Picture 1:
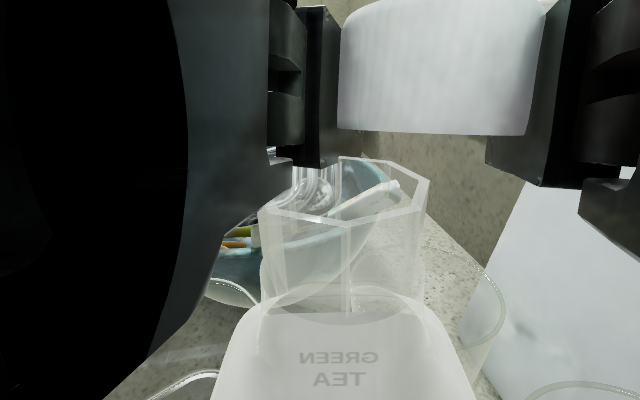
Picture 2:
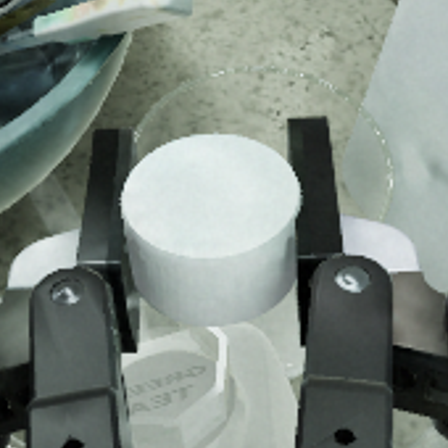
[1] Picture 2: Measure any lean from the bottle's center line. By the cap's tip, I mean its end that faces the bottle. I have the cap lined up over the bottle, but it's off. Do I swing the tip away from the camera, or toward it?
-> Away from the camera.
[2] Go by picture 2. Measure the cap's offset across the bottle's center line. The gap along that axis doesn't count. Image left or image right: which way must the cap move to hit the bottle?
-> Image left
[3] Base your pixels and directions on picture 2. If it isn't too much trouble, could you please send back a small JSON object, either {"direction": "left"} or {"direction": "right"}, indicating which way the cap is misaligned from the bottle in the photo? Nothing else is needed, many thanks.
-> {"direction": "right"}
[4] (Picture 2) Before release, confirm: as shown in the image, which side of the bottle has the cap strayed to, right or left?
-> Right
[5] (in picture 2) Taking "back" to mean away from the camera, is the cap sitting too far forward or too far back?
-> too far back
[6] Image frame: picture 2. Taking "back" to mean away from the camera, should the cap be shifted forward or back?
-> forward
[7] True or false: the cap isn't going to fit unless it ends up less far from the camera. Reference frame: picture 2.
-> True
